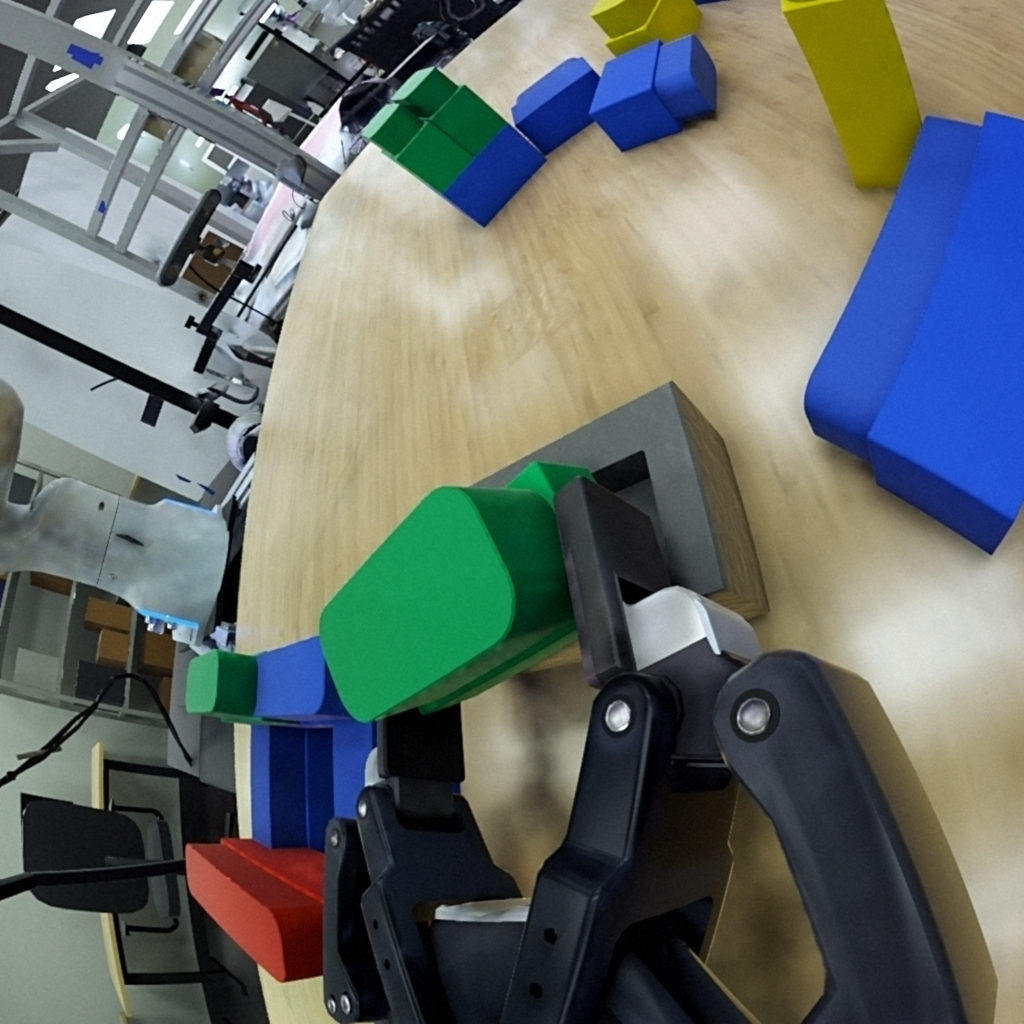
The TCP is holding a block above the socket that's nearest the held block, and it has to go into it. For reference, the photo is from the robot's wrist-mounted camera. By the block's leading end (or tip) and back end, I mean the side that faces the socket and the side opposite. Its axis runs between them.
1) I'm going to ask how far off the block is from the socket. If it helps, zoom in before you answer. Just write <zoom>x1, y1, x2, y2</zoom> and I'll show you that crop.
<zoom>340, 330, 820, 810</zoom>
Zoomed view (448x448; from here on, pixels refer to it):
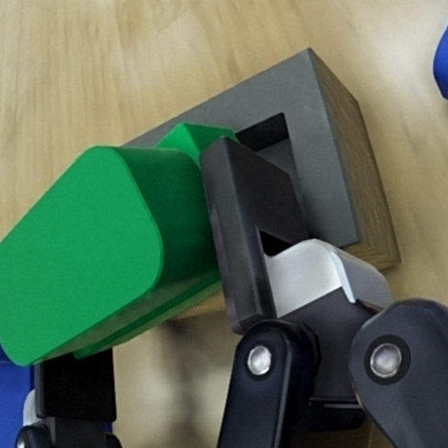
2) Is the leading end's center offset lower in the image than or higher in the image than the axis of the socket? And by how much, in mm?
lower, 12.9 mm
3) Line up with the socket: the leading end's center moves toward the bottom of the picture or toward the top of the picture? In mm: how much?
up, 12.9 mm
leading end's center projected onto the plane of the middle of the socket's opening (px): x=195, y=254
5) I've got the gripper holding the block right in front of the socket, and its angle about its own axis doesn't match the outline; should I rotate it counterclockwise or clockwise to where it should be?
Rotate it 13° clockwise.
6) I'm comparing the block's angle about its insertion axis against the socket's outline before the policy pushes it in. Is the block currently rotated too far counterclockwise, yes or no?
Yes.
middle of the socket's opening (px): x=195, y=205
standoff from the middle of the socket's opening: 9.9 mm
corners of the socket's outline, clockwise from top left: x=114, y=189, x=283, y=110, x=308, y=227, x=118, y=284
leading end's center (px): x=171, y=248
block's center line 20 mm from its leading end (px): x=117, y=259
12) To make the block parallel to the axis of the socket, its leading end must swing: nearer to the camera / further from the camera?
nearer
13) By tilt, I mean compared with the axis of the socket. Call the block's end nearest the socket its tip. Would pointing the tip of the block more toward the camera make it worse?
No
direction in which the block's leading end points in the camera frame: [0.64, -0.01, 0.77]
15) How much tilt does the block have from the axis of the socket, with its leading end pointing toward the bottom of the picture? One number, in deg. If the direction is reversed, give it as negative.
-16
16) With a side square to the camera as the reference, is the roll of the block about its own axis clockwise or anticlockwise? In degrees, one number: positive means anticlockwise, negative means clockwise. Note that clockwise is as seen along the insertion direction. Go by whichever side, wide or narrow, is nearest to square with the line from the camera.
18
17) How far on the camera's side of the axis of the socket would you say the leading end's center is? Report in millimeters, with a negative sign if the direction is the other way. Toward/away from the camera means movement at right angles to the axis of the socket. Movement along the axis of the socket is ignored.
5.5
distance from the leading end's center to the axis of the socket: 14.1 mm
